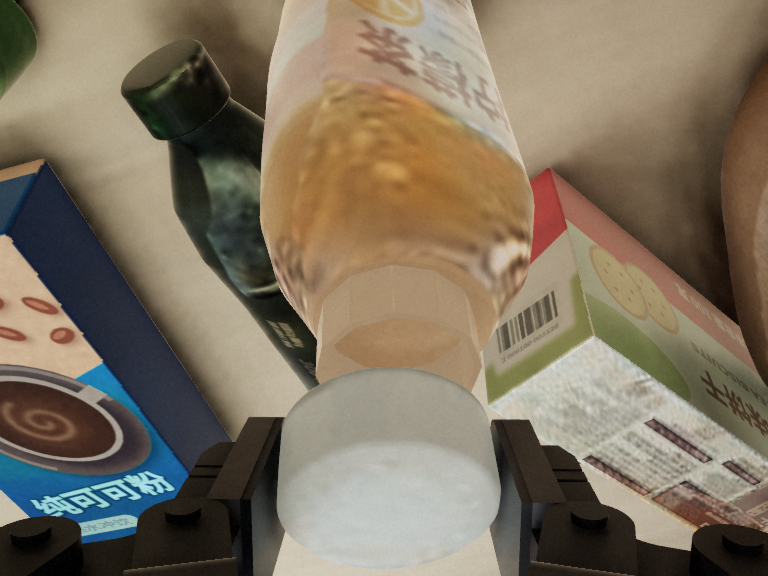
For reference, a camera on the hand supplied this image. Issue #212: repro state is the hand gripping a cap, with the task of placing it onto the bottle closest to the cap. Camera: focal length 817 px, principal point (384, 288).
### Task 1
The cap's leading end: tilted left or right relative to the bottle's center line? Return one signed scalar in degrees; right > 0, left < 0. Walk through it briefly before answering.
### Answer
Leading end at (385, 435)
10 mm back along its center line: (387, 480)
If it were straight, that would be at (386, 481)
The difference has a component of 1.7 px right
At about 5.62 px/mm, that's 1.7 / 5.62 = 0.3 mm
Its tail end leans asin(0.3 / 10) = 2° that way, so its leading end points left
Answer: -2
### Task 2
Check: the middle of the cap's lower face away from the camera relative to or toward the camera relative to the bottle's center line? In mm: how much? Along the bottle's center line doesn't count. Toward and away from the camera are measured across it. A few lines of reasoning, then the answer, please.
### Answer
Leading end at (385, 435), bottle at (398, 372)
Gap along the axis ≈ 15.3 mm
Pushed straight on, it lands at (383, 373)
Its miss has a component of 1.1 px away from the camera
Scale that way ≈ 3.31 px/mm
Offset = 1.1 / 3.31 = 0.3 mm
Answer: away, 0.3 mm
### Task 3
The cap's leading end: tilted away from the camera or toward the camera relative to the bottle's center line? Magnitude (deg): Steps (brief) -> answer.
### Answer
If it were straight, the cap would be seen about 53° from end-on
It's seen about 52° from end-on
Its tail end leans 53 - 52 = 1° toward the camera, so its leading end points away from the camera
Answer: away, 1 degree
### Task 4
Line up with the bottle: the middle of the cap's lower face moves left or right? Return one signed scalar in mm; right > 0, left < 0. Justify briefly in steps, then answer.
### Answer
Leading end at (385, 435), bottle at (398, 372)
Gap along the axis ≈ 15.3 mm
Pushed straight on, it lands at (383, 373)
Its miss has a component of 15.0 px left
Scale that way ≈ 4.99 px/mm
Offset = 15.0 / 4.99 = 3.0 mm
Answer: 3.0
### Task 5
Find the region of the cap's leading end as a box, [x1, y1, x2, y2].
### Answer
[281, 364, 488, 495]
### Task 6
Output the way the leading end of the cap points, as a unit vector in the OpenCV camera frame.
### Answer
[-0.05, -0.66, 0.75]
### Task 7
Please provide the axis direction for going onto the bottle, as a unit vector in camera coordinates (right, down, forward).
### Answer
[-0.02, -0.68, 0.73]
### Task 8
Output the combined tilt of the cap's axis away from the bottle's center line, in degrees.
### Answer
2 degrees
